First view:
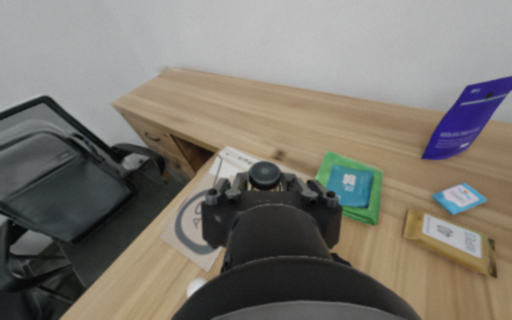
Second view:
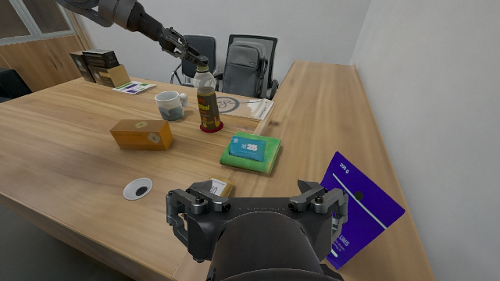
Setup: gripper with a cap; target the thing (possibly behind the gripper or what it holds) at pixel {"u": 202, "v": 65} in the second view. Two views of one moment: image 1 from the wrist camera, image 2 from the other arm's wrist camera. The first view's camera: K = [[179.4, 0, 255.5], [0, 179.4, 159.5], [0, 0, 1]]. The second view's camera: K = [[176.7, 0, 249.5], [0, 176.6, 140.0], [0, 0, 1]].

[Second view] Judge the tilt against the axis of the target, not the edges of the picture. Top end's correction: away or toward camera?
away
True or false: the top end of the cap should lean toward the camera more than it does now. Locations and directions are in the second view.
False
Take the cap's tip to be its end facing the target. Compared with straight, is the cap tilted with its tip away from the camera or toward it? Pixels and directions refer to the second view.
It's tilted with its tip away from the camera.
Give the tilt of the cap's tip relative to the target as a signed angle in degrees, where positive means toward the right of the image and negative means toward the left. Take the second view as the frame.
-6°
